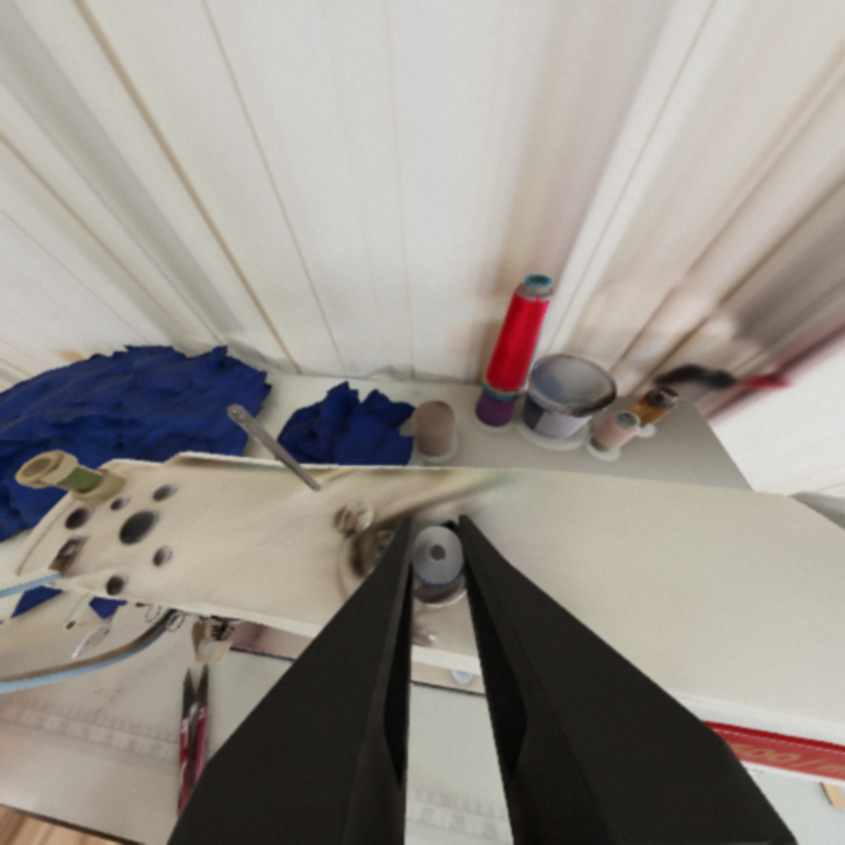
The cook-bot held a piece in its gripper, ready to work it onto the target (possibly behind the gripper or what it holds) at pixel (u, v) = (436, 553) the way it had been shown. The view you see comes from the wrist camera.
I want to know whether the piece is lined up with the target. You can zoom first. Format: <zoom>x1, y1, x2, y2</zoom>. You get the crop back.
<zoom>330, 460, 500, 630</zoom>
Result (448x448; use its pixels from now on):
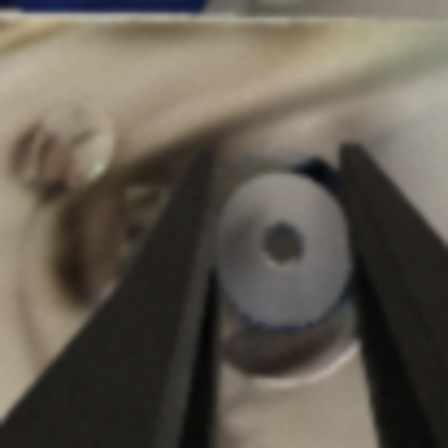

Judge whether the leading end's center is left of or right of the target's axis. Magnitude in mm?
0.2 mm right

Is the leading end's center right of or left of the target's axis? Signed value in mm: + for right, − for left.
+0.2

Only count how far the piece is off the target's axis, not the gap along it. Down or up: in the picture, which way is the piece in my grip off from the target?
down

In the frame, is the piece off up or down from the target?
down

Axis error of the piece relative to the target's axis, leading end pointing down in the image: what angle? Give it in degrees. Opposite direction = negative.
+3

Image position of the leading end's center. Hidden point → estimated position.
(282, 255)

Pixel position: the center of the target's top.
(280, 244)

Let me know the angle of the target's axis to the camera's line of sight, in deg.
7

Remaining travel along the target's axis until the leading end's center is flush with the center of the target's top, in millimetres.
Unclear from nearly end-on: probably 0 to 10 mm. A look from the side would settle it.

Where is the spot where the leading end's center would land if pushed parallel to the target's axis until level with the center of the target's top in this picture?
(281, 255)

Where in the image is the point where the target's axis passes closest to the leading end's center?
(280, 244)
